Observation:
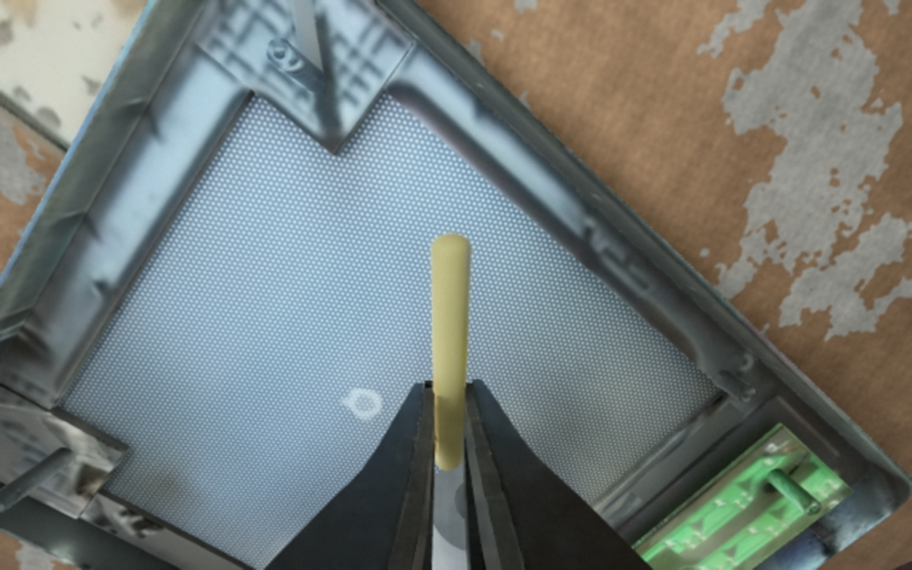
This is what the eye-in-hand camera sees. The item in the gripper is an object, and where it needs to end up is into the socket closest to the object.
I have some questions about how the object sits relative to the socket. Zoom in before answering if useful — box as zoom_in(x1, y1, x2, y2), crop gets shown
zoom_in(350, 350, 550, 550)
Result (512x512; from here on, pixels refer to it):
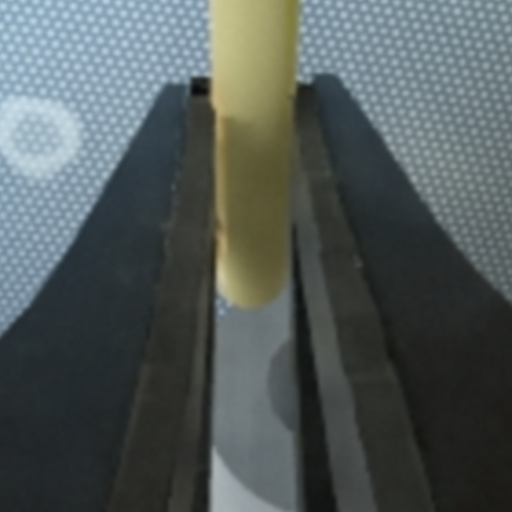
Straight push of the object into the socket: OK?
No. Move the object 8.3 mm to the right. Then guide it straight in.
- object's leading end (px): (250, 286)
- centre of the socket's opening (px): (319, 383)
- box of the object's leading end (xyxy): [217, 257, 284, 316]
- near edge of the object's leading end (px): (248, 317)
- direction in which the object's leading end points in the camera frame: [-0.02, 0.88, 0.48]
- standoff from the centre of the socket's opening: 19.5 mm
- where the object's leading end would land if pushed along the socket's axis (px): (249, 389)
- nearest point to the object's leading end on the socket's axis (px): (327, 280)
